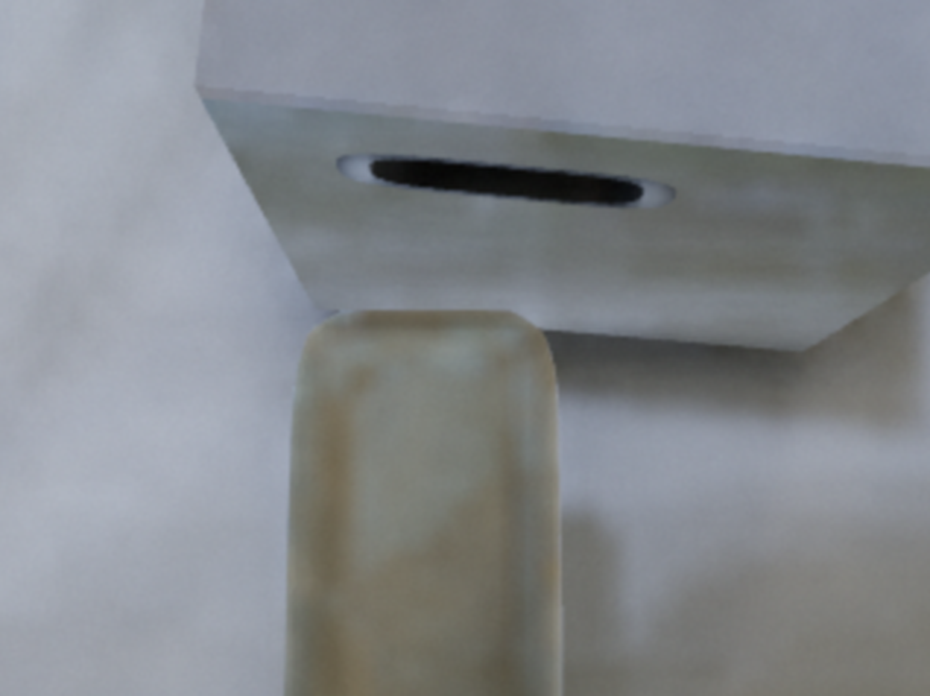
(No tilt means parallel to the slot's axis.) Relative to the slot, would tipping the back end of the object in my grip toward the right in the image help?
No
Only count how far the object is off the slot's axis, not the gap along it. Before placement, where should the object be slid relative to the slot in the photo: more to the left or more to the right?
It should be slid more to the right.
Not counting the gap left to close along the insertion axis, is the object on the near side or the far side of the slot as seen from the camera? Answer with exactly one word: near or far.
near
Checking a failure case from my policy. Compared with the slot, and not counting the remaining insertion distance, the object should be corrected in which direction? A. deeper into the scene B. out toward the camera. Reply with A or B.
A
